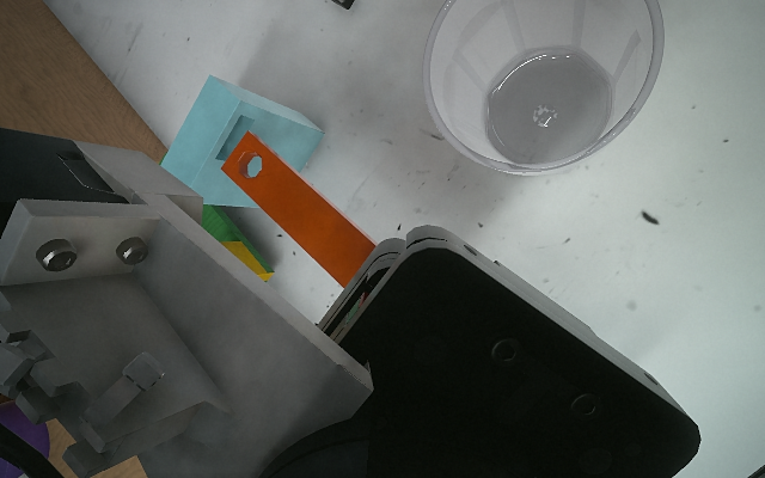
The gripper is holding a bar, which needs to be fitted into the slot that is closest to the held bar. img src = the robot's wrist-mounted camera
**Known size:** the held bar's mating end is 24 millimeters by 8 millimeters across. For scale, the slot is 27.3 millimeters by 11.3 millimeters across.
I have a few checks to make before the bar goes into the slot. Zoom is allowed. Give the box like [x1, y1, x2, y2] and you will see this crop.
[150, 50, 380, 280]
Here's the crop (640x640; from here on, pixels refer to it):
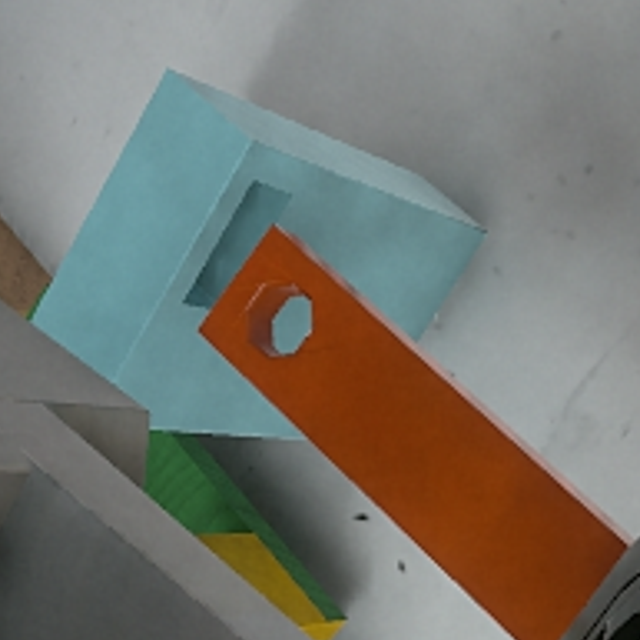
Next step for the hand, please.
Roll the bar 7° counterclockwise, as seen from its back end. Shift the bar 3.6 mm toward the top of the picture and 5.4 mm to the far side. Then slide it straight in.
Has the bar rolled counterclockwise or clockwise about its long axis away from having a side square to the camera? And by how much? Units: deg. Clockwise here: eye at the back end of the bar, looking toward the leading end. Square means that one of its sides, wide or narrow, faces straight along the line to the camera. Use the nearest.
counterclockwise, 13°
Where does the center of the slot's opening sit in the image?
(238,248)
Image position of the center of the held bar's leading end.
(247,282)
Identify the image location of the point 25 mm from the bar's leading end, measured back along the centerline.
(334,364)
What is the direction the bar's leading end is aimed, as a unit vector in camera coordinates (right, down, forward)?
[-0.71, -0.63, 0.30]
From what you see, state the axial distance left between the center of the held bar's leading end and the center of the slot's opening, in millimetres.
10.8 mm
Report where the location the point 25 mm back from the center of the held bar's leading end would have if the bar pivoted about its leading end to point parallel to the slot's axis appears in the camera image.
(335,364)
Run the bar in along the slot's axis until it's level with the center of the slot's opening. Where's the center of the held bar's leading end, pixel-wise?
(210,249)
